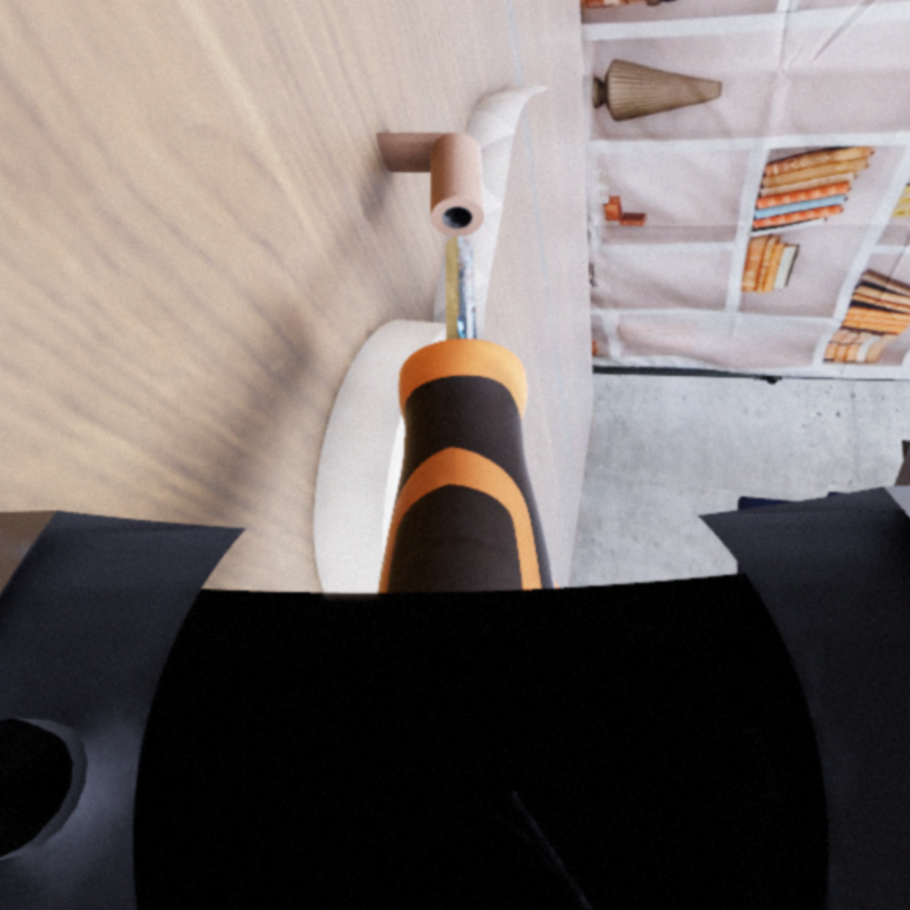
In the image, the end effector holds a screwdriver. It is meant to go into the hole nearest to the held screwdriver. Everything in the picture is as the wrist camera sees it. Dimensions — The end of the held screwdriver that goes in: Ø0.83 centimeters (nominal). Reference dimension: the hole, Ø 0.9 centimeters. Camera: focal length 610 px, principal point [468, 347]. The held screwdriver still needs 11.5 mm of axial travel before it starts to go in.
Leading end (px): [459, 246]
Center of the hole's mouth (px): [457, 217]
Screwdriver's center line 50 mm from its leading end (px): [462, 378]
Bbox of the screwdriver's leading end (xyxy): [445, 235, 472, 256]
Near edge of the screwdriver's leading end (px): [458, 235]
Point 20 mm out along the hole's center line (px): [458, 265]
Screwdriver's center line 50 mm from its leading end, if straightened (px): [462, 388]
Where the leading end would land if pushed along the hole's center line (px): [458, 219]

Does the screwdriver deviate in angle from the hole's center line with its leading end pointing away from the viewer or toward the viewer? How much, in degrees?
Away, 5°

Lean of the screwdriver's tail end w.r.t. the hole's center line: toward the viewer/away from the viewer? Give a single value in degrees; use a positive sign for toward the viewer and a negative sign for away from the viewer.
5
